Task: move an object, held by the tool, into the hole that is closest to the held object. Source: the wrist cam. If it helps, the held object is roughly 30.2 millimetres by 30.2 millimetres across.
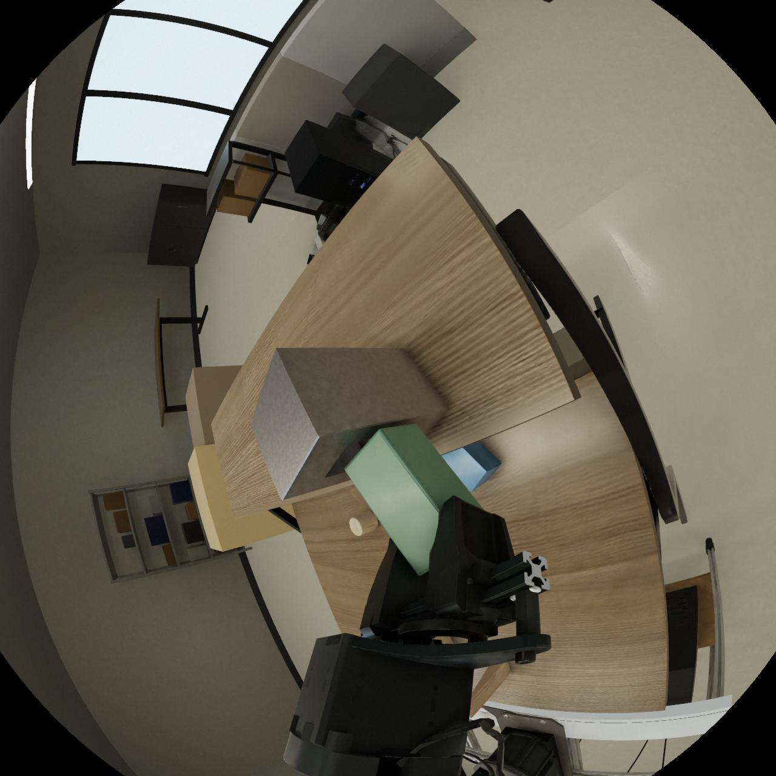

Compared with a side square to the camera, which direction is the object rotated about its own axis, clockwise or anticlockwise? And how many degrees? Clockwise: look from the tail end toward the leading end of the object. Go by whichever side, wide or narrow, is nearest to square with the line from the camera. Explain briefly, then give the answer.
Across its leading end, its midline runs from (363, 463) to (398, 425)
Square to the camera, that would run from (354, 463) to (405, 427)
So it's rolled about 35° anticlockwise
Answer: 35° anticlockwise
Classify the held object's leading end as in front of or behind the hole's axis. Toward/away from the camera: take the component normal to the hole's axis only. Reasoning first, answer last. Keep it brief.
Leading end at (380, 445), hole at (361, 455)
Gap along the axis ≈ 4.0 mm
Pushed straight in, it lands at (375, 438)
Its miss has a component of 6.9 px toward the viewer
Scale that way ≈ 0.66 px/mm
Offset = 6.9 / 0.66 = 10.5 mm
Answer: in front
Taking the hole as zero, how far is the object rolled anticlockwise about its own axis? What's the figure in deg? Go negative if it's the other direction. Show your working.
Across its leading end, its midline runs from (363, 463) to (398, 425)
Matched to the hole, that would run from (366, 462) to (394, 425)
So it's rolled about 11° clockwise
Answer: -11
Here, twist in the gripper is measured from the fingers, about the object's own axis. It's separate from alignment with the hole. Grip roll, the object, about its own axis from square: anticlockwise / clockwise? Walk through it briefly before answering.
Across its leading end, its midline runs from (363, 463) to (398, 425)
Square in the fingers, that would run from (366, 462) to (395, 425)
So it's rolled about 10° clockwise
Answer: clockwise
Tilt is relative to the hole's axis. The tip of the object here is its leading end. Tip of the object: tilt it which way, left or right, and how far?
4° to the right
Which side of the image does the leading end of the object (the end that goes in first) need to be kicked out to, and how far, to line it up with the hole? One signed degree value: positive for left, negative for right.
-4°
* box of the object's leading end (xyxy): [342, 422, 415, 468]
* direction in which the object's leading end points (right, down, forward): [-0.56, -0.71, 0.42]
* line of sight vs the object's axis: 72°
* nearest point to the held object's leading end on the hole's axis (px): (365, 461)
